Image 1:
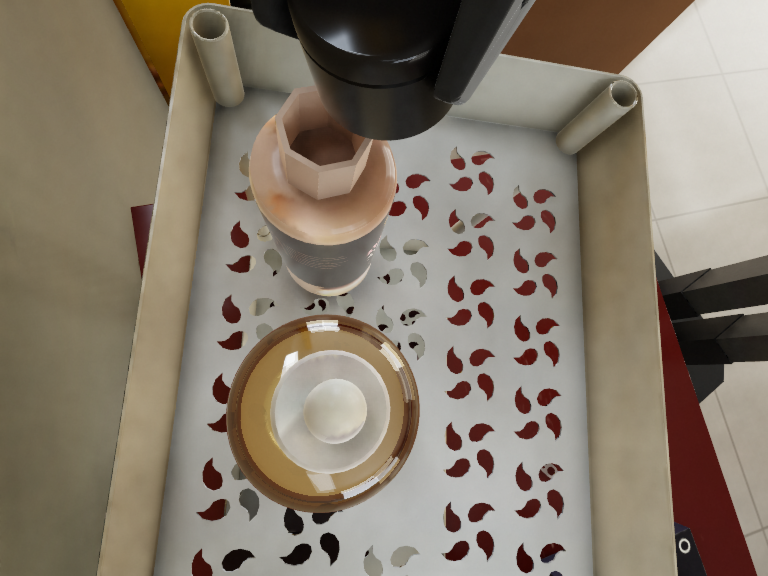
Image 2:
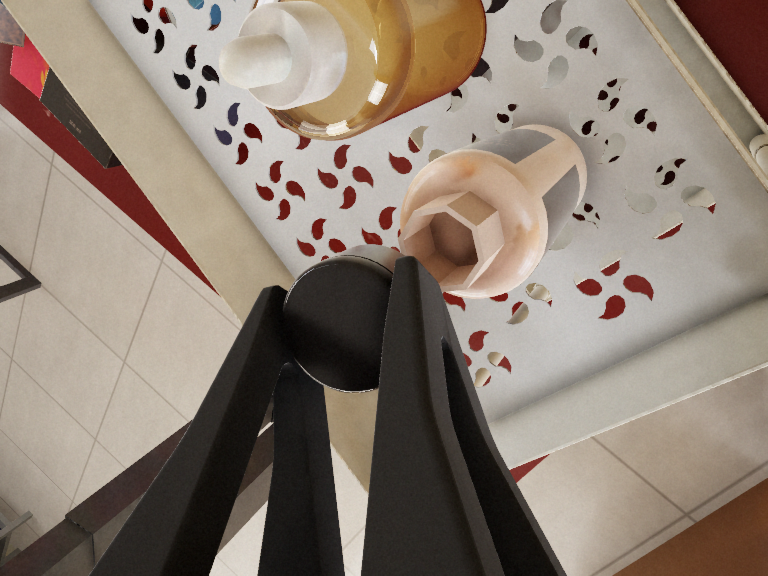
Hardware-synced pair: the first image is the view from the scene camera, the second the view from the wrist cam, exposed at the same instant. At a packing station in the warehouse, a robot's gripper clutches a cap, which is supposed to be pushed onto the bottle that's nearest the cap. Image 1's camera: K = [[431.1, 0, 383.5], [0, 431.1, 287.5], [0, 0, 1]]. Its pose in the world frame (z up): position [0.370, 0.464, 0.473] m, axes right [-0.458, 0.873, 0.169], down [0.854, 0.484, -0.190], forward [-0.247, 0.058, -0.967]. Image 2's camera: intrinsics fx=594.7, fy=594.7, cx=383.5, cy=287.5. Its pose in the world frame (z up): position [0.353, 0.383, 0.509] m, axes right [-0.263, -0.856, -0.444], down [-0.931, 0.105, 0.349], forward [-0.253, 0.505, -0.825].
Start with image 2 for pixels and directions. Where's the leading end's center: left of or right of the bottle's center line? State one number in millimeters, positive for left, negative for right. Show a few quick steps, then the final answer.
Leading end at (374, 304), bottle at (439, 250)
Gap along the axis ≈ 18.9 mm
Pushed straight on, it lands at (409, 275)
Its miss has a component of 29.6 px left
Scale that way ≈ 3.95 px/mm
Offset = 29.6 / 3.95 = 7.5 mm
=> 7.5

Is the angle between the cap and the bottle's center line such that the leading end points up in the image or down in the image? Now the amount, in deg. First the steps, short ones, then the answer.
Leading end at (374, 304)
10 mm back along its center line: (357, 317)
If it were straight, that would be at (351, 322)
The difference has a component of 5.9 px up in the image
At about 4.47 px/mm, that's 5.9 / 4.47 = 1.3 mm
Its rear end leans asin(1.3 / 10) = 7° that way, so its leading end points down in the image
=> down, 7°

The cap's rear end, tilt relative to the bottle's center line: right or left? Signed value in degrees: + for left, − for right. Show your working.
Leading end at (374, 304)
10 mm back along its center line: (357, 317)
If it were straight, that would be at (351, 322)
The difference has a component of 5.8 px right
At about 4.46 px/mm, that's 5.8 / 4.46 = 1.3 mm
Its rear end leans asin(1.3 / 10) = 7° that way, so its leading end points left
=> -7

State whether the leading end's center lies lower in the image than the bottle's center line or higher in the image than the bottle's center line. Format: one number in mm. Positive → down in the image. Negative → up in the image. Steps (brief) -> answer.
Leading end at (374, 304), bottle at (439, 250)
Gap along the axis ≈ 18.9 mm
Pushed straight on, it lands at (409, 275)
Its miss has a component of 29.5 px down in the image
Scale that way ≈ 3.96 px/mm
Offset = 29.5 / 3.96 = 7.4 mm
=> 7.4
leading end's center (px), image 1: (387, 74)
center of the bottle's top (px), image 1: (325, 126)
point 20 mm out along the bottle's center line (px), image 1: (329, 63)
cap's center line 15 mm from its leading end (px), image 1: (386, 5)
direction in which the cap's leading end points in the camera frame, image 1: [0.02, 0.19, 0.98]
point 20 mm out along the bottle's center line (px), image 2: (403, 280)
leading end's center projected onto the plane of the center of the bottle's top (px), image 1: (372, 130)

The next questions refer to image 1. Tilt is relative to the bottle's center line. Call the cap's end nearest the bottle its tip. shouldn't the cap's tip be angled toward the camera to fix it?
yes
